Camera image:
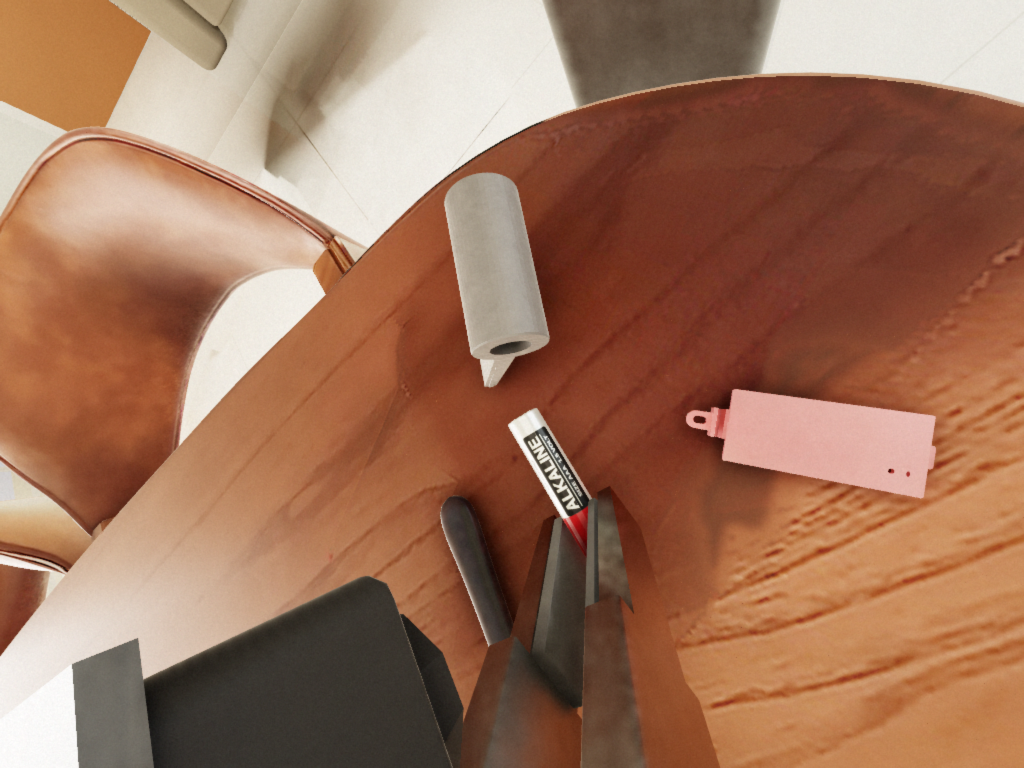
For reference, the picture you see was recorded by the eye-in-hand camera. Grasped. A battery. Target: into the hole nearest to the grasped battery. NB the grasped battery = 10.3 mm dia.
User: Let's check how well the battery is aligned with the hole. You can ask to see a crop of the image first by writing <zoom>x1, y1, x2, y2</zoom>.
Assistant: <zoom>390, 260, 680, 550</zoom>
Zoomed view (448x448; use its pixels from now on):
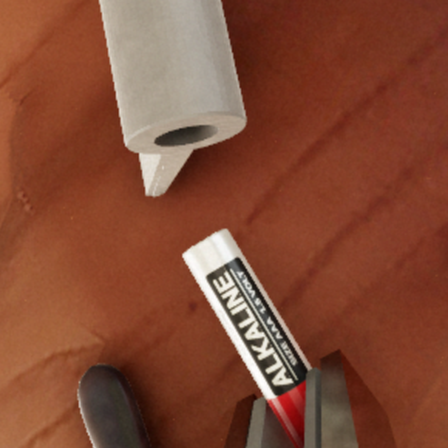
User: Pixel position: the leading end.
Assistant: (203, 240)
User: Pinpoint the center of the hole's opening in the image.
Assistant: (186, 136)
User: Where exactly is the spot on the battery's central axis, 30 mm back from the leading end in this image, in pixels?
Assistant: (286, 378)
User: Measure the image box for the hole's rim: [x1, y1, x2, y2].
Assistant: [153, 125, 219, 146]
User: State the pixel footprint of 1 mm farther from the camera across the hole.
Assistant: 1.3
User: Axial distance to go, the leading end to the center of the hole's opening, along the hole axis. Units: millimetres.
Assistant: 21 mm
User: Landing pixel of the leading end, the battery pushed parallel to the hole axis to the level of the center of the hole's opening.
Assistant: (184, 140)
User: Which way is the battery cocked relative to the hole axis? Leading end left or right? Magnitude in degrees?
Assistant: Left, 20°
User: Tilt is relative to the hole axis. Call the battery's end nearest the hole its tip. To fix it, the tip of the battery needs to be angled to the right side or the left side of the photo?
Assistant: It needs to be angled to the right side.
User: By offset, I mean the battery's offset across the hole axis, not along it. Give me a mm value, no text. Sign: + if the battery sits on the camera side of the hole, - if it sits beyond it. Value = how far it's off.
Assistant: -3
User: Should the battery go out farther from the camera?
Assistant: No
